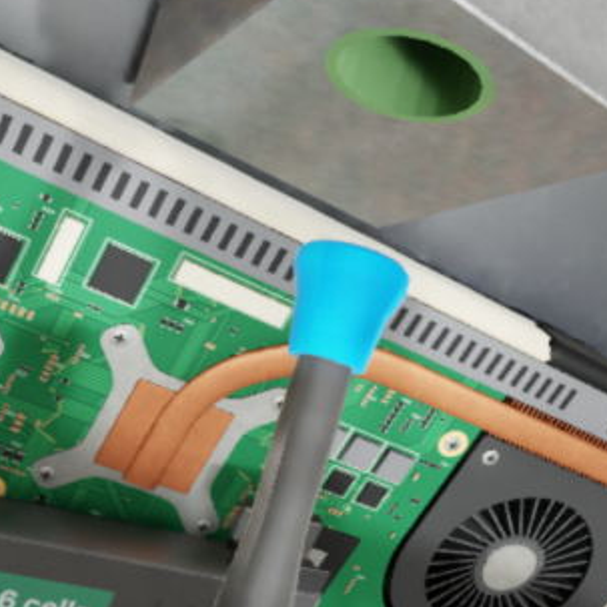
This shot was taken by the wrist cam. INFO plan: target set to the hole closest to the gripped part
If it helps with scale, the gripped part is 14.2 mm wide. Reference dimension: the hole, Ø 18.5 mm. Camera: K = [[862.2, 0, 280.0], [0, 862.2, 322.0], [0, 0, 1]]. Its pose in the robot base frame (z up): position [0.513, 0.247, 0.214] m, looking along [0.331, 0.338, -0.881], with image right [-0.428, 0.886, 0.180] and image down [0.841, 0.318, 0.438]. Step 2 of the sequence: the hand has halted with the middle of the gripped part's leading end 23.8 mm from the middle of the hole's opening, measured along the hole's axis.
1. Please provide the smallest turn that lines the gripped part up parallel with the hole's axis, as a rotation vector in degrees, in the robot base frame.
[0, -3, 1]
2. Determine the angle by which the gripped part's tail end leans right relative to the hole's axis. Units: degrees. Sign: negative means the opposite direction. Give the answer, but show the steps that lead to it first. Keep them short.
Leading end at x=355, y=258
30 mm back along its center line: x=286, y=496
If it were straight, that would be at x=294, y=498
The difference has a component of 8.7 px left
At about 8.61 px/mm, that's 8.7 / 8.61 = 1.0 mm
Its tail end leans asin(1.0 / 30) = 2° that way, so its leading end points right
So: -2
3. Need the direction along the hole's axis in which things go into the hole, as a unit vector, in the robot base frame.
[-0.83, 0.00, -0.56]
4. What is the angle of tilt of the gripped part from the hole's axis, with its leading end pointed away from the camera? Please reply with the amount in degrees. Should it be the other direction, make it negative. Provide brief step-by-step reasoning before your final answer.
If it were straight, the gripped part would be seen about 72° from end-on
It's seen about 75° from end-on
Its tail end leans 75 - 72 = 3° farther from the camera, so its leading end points closer to the camera
So: -3
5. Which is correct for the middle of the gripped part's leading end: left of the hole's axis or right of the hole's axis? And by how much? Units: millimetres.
Left, 0.9 mm
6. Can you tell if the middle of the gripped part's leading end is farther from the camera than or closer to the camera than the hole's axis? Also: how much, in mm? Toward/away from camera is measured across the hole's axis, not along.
Farther, 2.6 mm
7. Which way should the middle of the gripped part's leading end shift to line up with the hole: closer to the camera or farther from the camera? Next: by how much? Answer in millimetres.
Closer, 2.6 mm
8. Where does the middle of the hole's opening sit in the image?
x=408, y=79
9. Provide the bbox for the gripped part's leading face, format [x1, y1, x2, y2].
[300, 235, 412, 279]
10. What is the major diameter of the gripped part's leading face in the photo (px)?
116 px
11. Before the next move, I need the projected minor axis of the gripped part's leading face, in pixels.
31 px
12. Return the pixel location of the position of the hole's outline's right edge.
x=481, y=96
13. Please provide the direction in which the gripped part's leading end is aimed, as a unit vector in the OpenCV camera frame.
[0.29, -0.94, 0.17]
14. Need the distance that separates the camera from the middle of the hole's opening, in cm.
11.4 cm
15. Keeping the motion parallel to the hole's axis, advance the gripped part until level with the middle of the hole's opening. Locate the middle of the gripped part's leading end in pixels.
x=398, y=87
